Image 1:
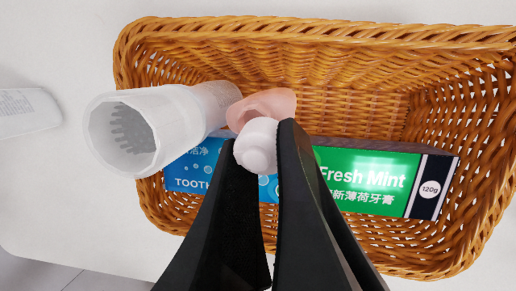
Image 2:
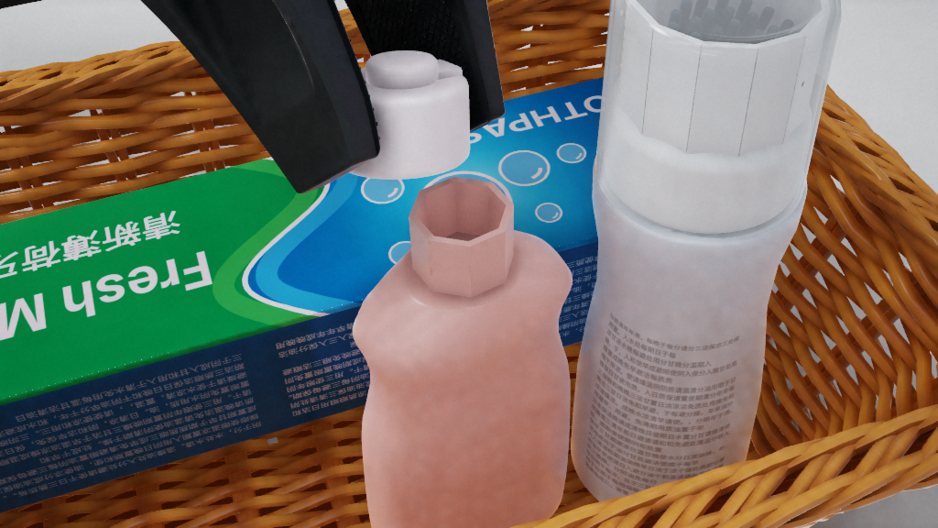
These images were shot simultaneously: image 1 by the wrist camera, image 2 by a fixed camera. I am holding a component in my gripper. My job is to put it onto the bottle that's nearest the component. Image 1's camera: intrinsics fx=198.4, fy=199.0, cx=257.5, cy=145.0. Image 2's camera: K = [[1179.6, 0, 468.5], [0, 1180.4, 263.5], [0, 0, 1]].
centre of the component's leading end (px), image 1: (266, 137)
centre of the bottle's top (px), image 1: (252, 124)
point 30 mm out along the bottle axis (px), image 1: (238, 139)
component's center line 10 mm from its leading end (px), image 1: (261, 150)
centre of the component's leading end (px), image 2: (401, 157)
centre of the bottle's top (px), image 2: (460, 210)
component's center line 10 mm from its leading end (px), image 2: (398, 105)
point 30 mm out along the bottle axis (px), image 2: (456, 81)
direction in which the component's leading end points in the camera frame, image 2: [0.02, 0.91, 0.41]
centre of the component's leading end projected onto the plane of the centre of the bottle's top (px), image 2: (405, 211)
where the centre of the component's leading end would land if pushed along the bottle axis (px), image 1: (269, 131)
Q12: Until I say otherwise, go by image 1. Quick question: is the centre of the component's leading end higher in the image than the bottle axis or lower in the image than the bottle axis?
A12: lower
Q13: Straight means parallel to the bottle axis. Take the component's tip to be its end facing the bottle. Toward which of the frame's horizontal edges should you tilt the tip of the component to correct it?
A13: Toward the bottom edge
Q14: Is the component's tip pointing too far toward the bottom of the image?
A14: No
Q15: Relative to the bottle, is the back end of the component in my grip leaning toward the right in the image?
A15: No
